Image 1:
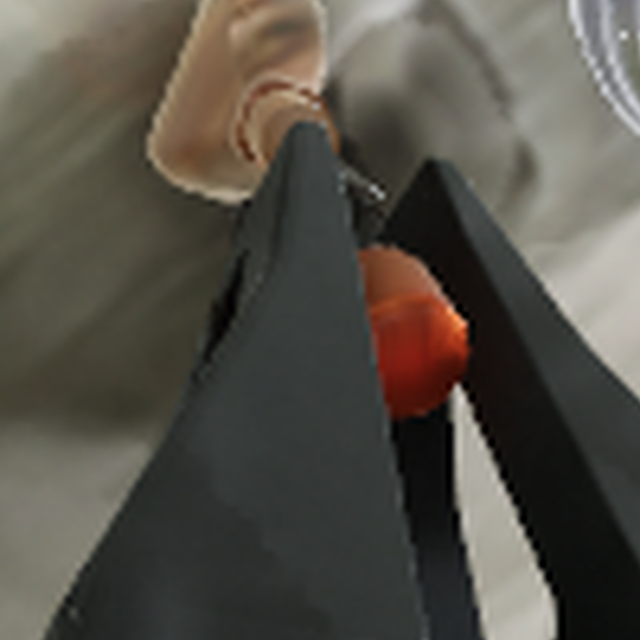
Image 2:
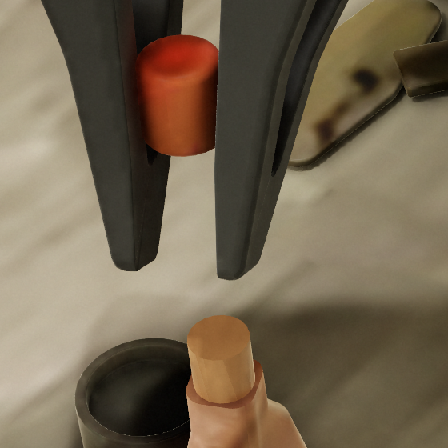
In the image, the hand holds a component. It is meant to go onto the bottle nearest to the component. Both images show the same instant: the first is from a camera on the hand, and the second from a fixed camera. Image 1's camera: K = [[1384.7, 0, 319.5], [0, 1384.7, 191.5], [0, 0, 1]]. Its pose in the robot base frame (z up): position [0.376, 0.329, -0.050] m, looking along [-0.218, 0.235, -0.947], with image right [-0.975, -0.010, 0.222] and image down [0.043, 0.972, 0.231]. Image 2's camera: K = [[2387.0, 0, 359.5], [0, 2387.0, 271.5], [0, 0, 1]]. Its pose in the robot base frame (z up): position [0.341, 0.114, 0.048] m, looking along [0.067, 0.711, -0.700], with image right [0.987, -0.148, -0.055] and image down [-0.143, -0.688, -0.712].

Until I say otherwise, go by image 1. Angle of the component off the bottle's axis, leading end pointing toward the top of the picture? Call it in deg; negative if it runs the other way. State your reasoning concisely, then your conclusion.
Leading end at [371, 304]
10 mm back along its center line: [397, 346]
If it were straight, that would be at [399, 339]
The difference has a component of 7.3 px toward the bottom of the picture
At about 10.59 px/mm, that's 7.3 / 10.59 = 0.7 mm
Its tail end leans asin(0.7 / 10) = 4° that way, so its leading end points toward the top of the picture
So: 4
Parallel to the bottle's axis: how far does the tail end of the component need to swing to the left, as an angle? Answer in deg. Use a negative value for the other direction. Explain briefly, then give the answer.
Leading end at [371, 304]
10 mm back along its center line: [397, 346]
If it were straight, that would be at [399, 339]
The difference has a component of 2.5 px to the left
At about 10.81 px/mm, that's 2.5 / 10.81 = 0.2 mm
Its tail end leans asin(0.2 / 10) = 1° that way, so its leading end points to the right
So: -1
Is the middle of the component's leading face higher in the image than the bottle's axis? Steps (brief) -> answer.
Leading end at [371, 304], bottle at [298, 142]
Gap along the axis ≈ 32.0 mm
Pushed straight on, it lands at [301, 221]
Its miss has a component of 78.7 px toward the bottom of the picture
Scale that way ≈ 8.31 px/mm
Offset = 78.7 / 8.31 = 9.5 mm
So: No
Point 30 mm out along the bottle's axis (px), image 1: [363, 204]
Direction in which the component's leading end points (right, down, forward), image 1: [-0.20, -0.30, 0.93]
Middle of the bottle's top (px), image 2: [218, 337]
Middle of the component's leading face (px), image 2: [186, 133]
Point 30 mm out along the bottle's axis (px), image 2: [197, 187]
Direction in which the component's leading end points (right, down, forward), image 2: [0.04, 0.76, 0.65]
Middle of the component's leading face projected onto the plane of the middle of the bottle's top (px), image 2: [209, 293]
